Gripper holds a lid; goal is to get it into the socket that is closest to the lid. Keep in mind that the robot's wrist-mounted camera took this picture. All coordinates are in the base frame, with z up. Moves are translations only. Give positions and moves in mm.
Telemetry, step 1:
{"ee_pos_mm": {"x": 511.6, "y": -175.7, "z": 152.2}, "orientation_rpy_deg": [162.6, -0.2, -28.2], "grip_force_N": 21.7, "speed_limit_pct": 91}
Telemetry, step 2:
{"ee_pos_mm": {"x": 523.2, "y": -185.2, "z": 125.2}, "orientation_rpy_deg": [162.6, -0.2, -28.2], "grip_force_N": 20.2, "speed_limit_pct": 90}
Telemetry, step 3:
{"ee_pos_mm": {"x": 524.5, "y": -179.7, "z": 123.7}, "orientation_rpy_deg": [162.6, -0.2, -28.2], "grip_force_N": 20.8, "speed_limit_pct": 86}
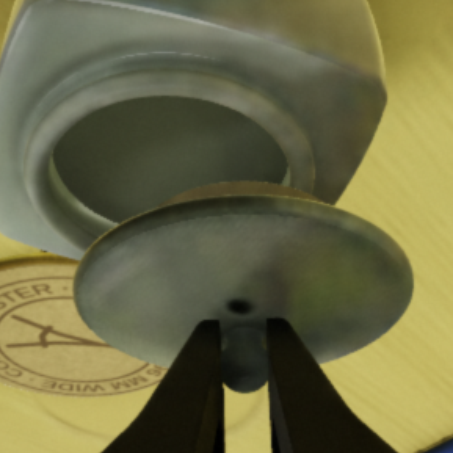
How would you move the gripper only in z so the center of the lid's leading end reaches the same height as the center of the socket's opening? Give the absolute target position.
{"x": 524.5, "y": -179.7, "z": 120.9}

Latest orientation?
[162.6, -0.2, -28.2]

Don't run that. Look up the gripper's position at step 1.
{"x": 511.6, "y": -175.7, "z": 152.2}
